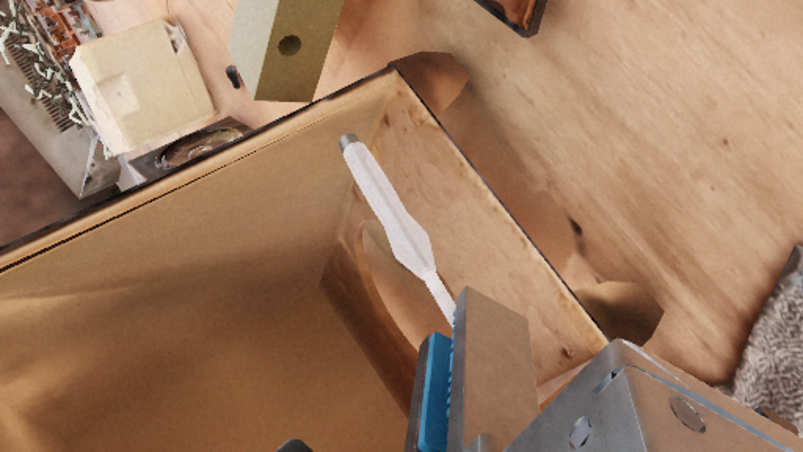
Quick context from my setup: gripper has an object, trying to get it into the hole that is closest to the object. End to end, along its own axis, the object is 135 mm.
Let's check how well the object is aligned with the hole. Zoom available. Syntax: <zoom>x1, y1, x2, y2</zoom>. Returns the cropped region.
<zoom>190, 0, 440, 250</zoom>
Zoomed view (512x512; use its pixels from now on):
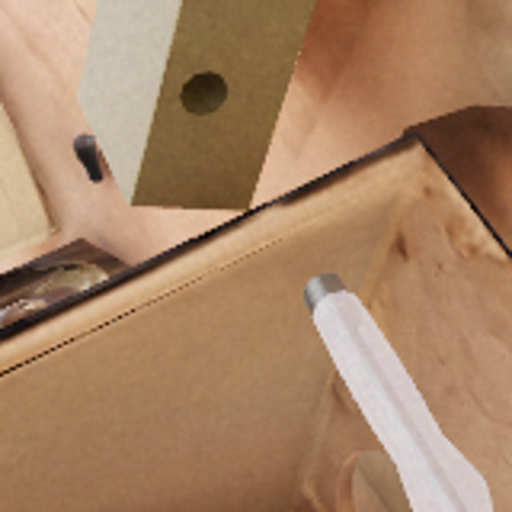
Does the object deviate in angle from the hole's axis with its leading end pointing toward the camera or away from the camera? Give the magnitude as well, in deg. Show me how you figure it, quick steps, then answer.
Leading end at [322, 289]
50 mm back along its center line: [422, 455]
If it were straight, that would be at [427, 466]
The difference has a component of 11.2 px toward the camera
At about 3.29 px/mm, that's 11.2 / 3.29 = 3.4 mm
Its rear end leans asin(3.4 / 50) = 4° that way, so its leading end points away from the camera
So: away, 4 deg
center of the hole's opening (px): [204, 93]
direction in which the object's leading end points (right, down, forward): [-0.40, -0.66, 0.63]
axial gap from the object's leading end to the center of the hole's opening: 70.6 mm
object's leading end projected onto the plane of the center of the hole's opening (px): [208, 95]
